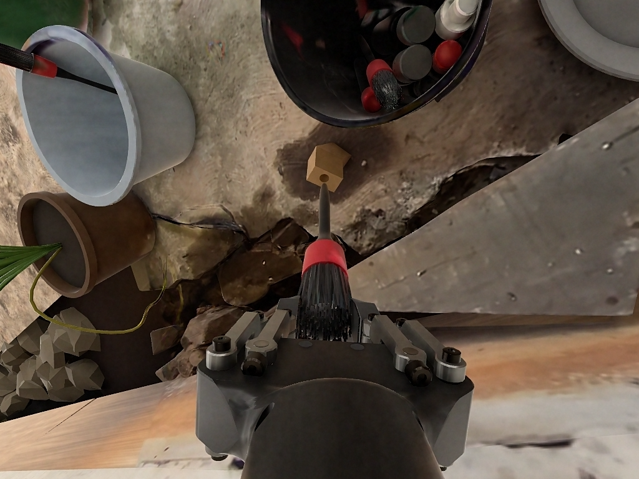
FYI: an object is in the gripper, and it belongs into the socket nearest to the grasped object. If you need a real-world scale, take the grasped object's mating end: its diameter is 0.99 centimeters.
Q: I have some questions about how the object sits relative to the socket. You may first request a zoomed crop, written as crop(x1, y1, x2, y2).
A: crop(270, 140, 370, 240)
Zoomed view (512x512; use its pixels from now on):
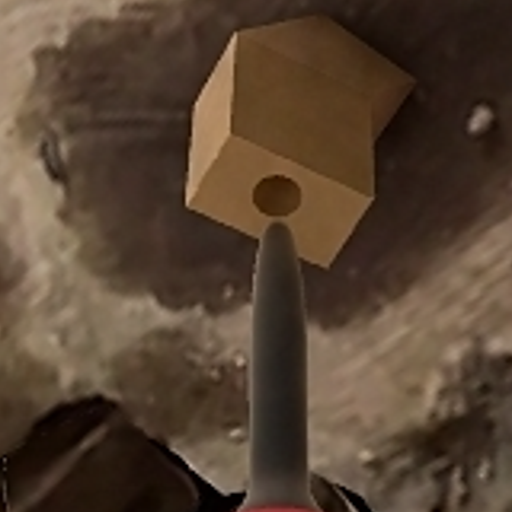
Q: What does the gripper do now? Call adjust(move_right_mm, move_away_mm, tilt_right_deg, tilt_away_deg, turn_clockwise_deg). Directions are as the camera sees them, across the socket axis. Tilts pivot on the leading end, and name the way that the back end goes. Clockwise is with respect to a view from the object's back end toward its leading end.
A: adjust(-0.3, 2.7, -1, 12, 0)
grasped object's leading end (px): (277, 229)
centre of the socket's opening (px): (277, 196)
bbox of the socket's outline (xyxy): [252, 175, 302, 217]
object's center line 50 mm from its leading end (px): (278, 327)
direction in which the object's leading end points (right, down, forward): [0.01, -0.52, 0.86]
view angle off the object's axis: 22 deg
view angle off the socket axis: 33 deg
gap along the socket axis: 17.1 mm
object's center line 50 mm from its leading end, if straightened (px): (273, 372)
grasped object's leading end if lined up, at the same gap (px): (276, 239)
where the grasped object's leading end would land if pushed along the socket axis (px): (278, 186)
